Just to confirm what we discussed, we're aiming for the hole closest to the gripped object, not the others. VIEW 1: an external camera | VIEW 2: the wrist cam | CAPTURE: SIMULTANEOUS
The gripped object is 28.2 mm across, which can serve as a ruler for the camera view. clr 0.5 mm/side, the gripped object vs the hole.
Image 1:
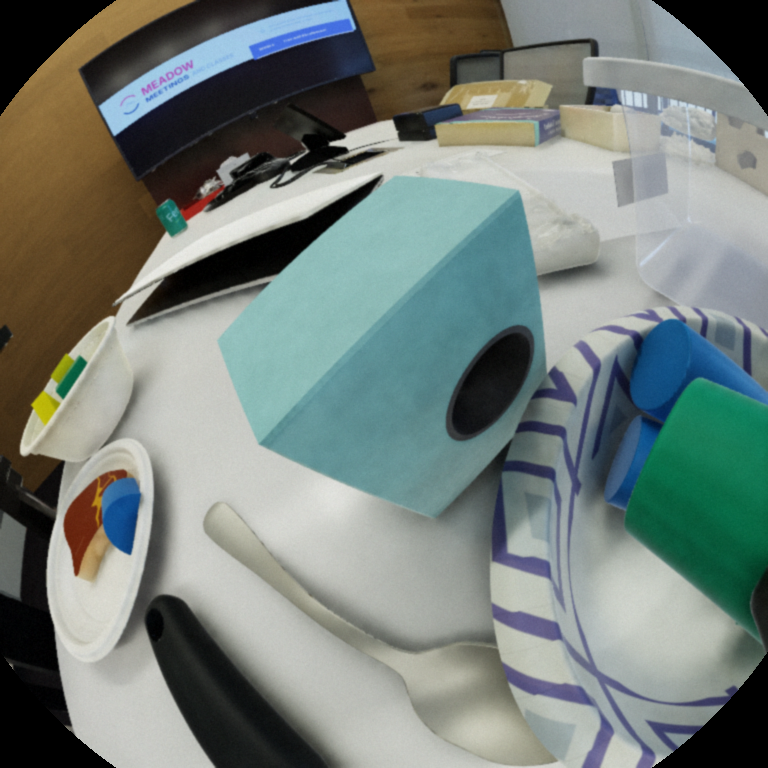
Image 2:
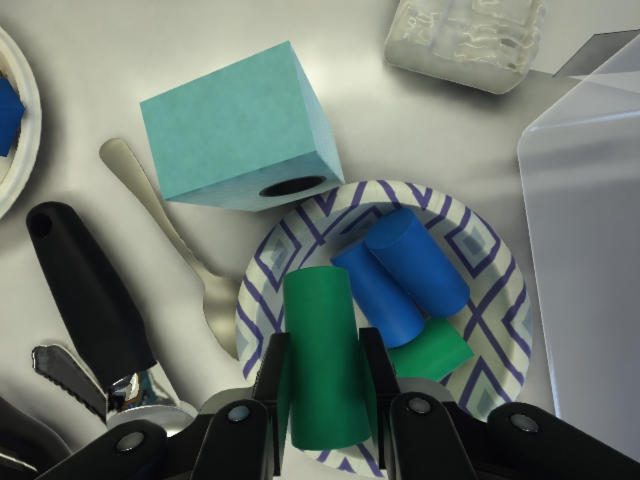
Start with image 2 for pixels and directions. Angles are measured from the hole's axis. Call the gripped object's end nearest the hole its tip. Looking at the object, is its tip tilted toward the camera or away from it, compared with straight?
away
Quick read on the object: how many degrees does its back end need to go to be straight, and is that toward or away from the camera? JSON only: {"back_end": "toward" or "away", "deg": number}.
{"back_end": "away", "deg": 22}
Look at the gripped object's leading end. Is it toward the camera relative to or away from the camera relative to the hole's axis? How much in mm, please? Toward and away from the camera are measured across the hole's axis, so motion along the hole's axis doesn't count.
toward, 15.7 mm
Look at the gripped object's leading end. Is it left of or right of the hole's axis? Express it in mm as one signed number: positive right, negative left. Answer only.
0.0
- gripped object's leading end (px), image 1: [670, 458]
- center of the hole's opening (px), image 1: [494, 386]
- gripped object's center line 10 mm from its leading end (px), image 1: [716, 485]
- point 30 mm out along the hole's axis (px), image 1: [593, 460]
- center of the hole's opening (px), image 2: [293, 187]
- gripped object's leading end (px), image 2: [315, 276]
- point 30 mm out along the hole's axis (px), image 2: [308, 247]
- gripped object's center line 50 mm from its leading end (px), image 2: [329, 410]
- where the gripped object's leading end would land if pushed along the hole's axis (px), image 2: [291, 179]
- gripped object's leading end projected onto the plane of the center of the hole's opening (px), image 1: [494, 339]
